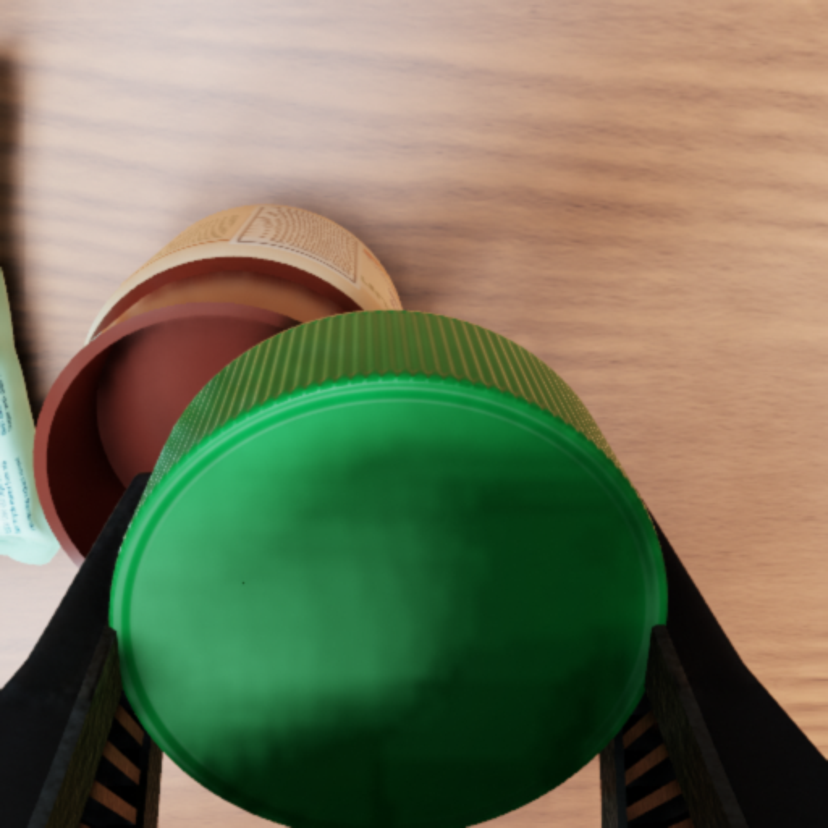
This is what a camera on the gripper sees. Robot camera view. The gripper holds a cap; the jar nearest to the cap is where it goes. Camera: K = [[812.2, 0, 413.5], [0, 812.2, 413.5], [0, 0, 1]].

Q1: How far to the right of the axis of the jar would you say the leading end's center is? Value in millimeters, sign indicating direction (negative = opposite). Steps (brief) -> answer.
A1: Leading end at (387, 533), jar at (225, 482)
Gap along the axis ≈ 13.1 mm
Pushed straight on, it lands at (385, 491)
Its miss has a component of 159.8 px right
Scale that way ≈ 6.31 px/mm
Offset = 159.8 / 6.31 = 25.3 mm
Answer: 25.3
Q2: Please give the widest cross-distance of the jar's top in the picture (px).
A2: 376
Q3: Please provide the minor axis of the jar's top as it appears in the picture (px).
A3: 326
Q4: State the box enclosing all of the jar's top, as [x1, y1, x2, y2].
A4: [33, 302, 407, 633]
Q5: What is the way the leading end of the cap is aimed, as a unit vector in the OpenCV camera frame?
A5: [-0.06, -0.38, 0.92]
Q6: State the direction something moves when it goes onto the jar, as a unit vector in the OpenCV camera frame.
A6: [-0.06, -0.38, 0.92]
